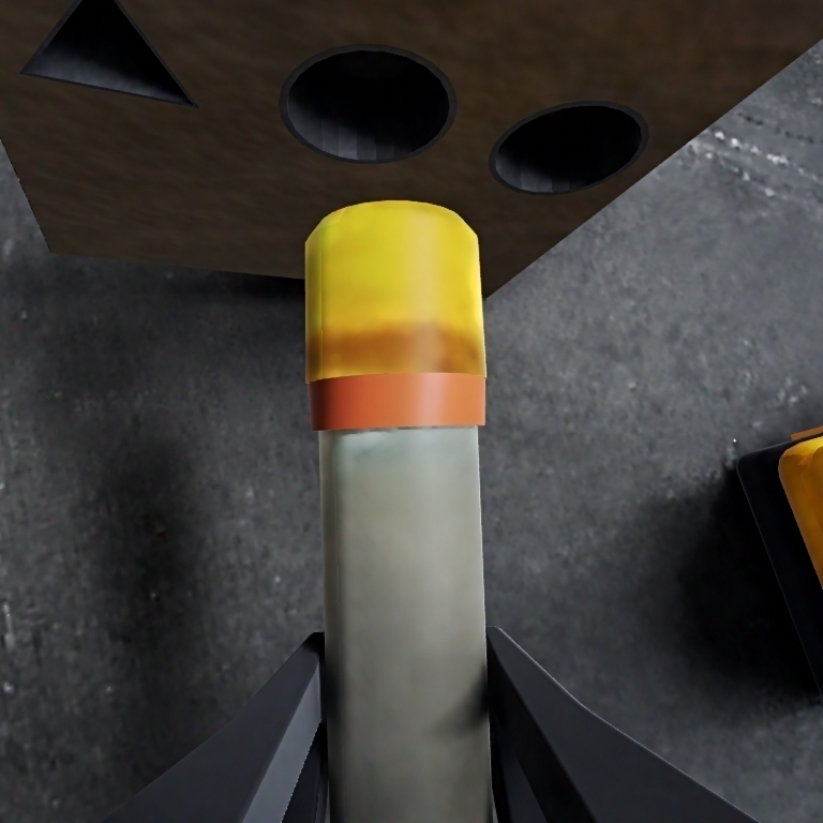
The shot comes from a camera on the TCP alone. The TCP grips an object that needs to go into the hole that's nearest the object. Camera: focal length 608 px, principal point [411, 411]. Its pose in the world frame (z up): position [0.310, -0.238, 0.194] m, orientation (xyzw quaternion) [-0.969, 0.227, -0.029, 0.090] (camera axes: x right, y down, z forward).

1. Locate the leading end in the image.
[391, 228]
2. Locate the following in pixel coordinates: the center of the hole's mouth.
[368, 112]
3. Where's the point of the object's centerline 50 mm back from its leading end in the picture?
[401, 533]
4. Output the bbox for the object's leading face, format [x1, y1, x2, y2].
[311, 197, 470, 252]
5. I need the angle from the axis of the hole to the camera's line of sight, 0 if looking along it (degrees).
53 deg
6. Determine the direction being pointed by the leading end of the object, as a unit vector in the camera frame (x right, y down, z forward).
[-0.04, -1.00, 0.04]
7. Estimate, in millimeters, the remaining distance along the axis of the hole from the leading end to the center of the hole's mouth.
26 mm
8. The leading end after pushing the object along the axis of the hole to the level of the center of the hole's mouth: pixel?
[385, 87]
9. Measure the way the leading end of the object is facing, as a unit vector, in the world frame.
[0.41, 0.90, 0.15]
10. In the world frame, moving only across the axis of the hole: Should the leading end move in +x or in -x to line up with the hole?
-x
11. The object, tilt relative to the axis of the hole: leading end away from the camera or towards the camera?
Towards
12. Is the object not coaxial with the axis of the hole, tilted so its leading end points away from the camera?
No
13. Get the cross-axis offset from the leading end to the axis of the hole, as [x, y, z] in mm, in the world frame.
[-3.0, 1.3, -6.4]
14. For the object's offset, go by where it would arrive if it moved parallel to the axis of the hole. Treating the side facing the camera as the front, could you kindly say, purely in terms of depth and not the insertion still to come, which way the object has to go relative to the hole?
Toward the back
